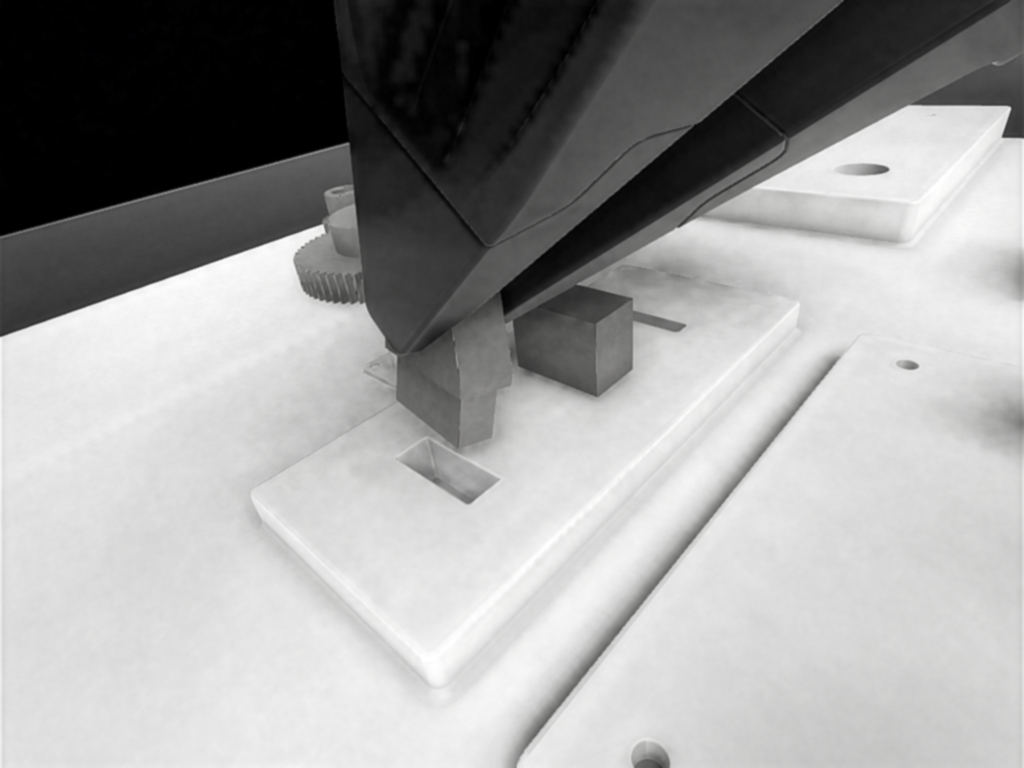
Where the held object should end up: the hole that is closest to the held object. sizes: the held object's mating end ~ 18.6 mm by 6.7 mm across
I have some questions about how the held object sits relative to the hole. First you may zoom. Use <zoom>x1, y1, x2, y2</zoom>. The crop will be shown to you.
<zoom>320, 250, 620, 550</zoom>
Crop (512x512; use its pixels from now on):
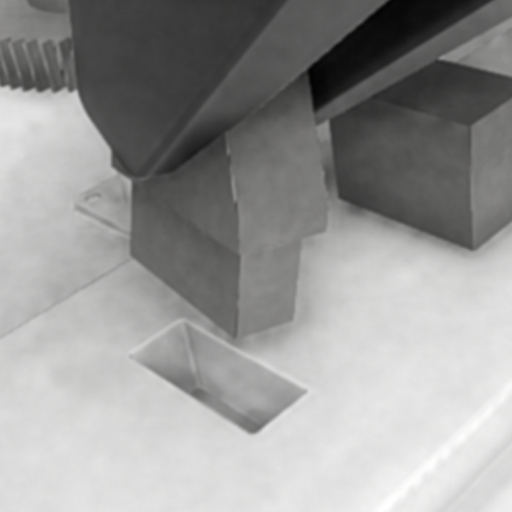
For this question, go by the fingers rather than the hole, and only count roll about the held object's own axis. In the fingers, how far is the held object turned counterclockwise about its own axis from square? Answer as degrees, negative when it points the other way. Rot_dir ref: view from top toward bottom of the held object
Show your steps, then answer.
Across its bottom, its midline runs from (178, 294) to (236, 278)
Square in the fingers, that would run from (180, 296) to (234, 277)
So it's rolled about 6° clockwise
So: -6
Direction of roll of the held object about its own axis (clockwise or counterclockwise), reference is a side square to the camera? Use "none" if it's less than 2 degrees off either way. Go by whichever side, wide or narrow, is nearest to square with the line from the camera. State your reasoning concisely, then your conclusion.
Across its bottom, its midline runs from (178, 294) to (236, 278)
Square to the camera, that would run from (173, 284) to (242, 288)
So it's rolled about 36° counterclockwise
So: Counterclockwise
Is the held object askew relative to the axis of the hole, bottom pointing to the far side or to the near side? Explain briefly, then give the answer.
If it were straight, the held object would be seen about 55° from end-on
It's seen about 61° from end-on
Its top leans 61 - 55 = 6° to the far side, so its bottom points to the near side
So: Near side
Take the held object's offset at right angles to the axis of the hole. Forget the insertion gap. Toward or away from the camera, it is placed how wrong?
Too far away from the camera
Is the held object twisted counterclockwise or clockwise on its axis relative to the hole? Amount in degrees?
Clockwise, 7 degrees
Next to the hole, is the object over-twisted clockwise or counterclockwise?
clockwise
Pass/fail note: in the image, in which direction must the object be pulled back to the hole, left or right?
Left
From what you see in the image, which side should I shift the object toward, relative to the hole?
The left
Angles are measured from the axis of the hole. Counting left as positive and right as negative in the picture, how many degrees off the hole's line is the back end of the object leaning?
-14°
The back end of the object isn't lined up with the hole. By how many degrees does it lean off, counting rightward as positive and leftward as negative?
+14°
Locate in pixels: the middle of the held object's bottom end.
(208, 286)
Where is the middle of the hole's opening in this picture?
(214, 371)
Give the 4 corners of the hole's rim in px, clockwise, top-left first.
(126, 354), (181, 317), (309, 389), (252, 434)
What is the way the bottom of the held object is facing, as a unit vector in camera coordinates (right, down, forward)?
[-0.11, 0.90, 0.42]
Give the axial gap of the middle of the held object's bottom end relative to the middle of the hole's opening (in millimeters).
9.6 mm
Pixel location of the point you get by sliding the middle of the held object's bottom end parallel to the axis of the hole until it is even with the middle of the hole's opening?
(225, 361)
